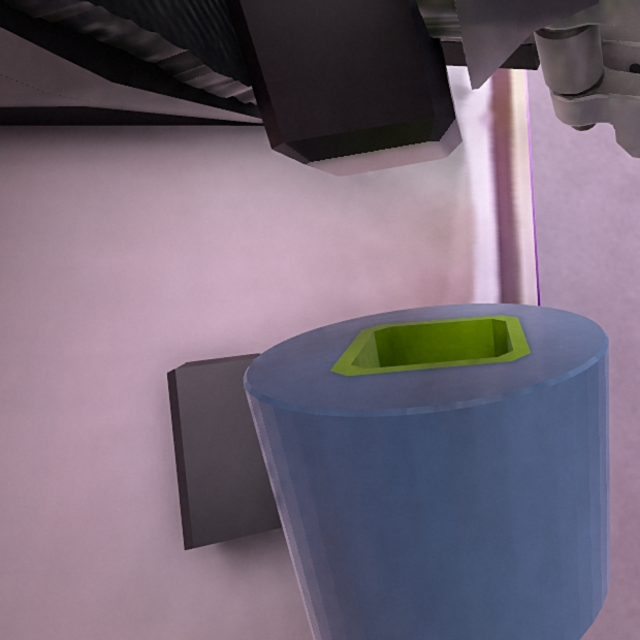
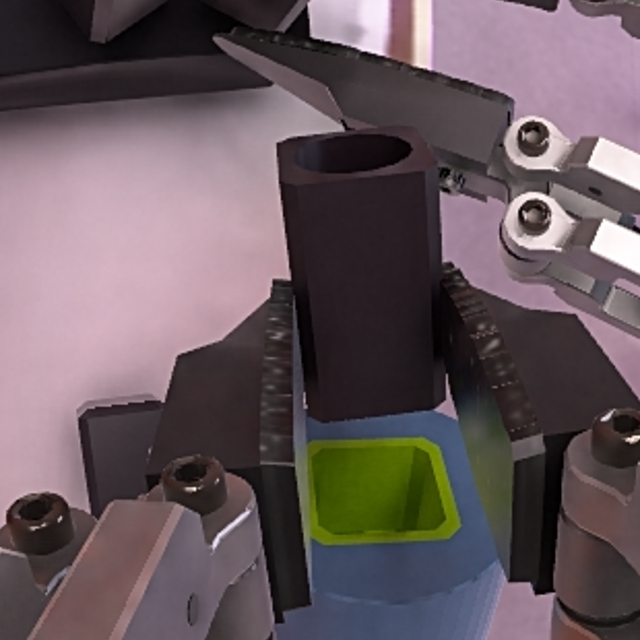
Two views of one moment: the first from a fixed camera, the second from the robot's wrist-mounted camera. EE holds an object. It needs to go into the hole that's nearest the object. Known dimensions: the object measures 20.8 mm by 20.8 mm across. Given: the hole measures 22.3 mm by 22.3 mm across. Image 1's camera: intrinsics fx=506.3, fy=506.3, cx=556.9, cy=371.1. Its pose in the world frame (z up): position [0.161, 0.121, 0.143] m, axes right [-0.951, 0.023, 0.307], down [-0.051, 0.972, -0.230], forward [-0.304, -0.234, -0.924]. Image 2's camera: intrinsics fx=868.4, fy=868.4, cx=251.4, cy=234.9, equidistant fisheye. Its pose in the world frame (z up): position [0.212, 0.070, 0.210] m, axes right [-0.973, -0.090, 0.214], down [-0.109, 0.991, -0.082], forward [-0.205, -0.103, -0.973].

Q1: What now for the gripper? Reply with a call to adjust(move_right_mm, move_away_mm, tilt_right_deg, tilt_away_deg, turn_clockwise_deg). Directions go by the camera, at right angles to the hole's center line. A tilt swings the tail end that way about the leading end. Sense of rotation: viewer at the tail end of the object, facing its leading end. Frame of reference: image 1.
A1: adjust(4.0, 3.7, 7, -5, -1)

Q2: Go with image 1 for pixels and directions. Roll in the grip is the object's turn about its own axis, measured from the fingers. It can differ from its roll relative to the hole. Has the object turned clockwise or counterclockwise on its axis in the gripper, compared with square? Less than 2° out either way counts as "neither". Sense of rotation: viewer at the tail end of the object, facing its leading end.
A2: neither
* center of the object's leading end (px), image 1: x=383, y=160
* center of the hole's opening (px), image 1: x=437, y=340
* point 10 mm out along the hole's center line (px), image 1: x=429, y=275
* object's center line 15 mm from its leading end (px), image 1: x=349, y=29
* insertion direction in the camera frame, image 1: [0.04, 0.94, 0.34]
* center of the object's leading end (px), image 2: x=371, y=388
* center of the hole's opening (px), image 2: x=376, y=487
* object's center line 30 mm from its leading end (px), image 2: x=357, y=211
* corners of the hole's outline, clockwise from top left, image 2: x=310, y=448, x=426, y=444, x=449, y=529, x=319, y=535
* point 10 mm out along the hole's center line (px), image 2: x=381, y=446
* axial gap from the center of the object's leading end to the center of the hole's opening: 26 mm
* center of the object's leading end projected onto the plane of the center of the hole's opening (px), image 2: x=359, y=504
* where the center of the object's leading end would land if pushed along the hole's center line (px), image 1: x=411, y=349

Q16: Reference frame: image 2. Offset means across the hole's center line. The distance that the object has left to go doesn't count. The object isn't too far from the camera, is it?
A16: No, it isn't.

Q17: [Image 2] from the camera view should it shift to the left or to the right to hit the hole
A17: to the right

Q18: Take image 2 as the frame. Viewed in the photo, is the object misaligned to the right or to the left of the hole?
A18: Left

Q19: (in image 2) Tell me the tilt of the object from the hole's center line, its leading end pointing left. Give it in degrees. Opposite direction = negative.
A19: -8

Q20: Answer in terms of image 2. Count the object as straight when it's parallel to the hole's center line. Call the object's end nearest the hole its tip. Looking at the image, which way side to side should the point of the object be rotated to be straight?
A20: Left
